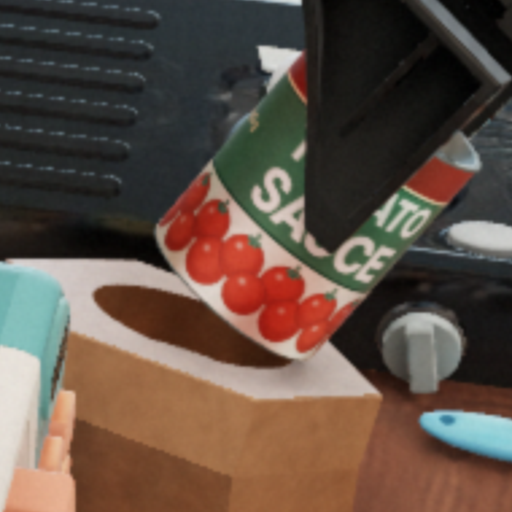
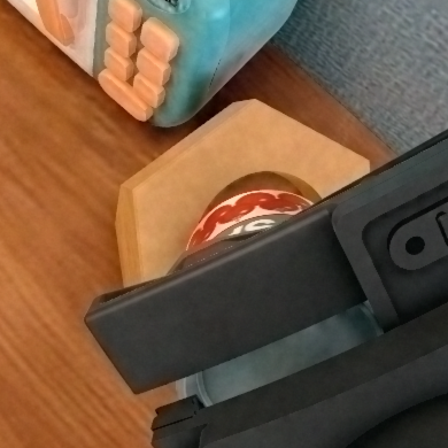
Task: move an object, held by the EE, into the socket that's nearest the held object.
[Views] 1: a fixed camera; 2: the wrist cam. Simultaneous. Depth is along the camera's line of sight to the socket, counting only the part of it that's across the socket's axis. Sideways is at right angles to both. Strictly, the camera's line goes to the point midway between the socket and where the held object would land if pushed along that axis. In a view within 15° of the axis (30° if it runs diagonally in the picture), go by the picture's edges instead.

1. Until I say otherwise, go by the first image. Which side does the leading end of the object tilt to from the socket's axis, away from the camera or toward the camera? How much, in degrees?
4 degrees away

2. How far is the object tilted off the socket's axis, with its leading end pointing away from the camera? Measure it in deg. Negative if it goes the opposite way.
4

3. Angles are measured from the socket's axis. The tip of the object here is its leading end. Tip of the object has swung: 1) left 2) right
1

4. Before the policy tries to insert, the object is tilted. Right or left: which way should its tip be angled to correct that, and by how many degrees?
Right, 21 degrees

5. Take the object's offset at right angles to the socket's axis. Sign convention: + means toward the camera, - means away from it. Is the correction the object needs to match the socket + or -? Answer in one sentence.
The correction is -.

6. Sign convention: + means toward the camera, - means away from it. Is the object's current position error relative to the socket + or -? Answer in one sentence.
The error is +.
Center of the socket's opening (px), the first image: (193, 325)
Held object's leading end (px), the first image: (233, 291)
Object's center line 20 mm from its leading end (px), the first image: (273, 245)
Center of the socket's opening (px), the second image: (267, 248)
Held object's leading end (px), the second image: (264, 266)
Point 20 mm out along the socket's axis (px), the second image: (289, 257)
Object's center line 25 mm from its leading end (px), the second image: (272, 293)
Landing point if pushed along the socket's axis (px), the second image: (249, 259)
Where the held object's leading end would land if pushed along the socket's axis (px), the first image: (218, 336)

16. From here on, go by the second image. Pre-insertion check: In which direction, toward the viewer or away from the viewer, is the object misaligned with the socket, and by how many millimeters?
Toward the viewer, 6.0 mm

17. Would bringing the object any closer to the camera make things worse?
Yes

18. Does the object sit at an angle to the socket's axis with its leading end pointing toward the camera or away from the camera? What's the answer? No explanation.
Away
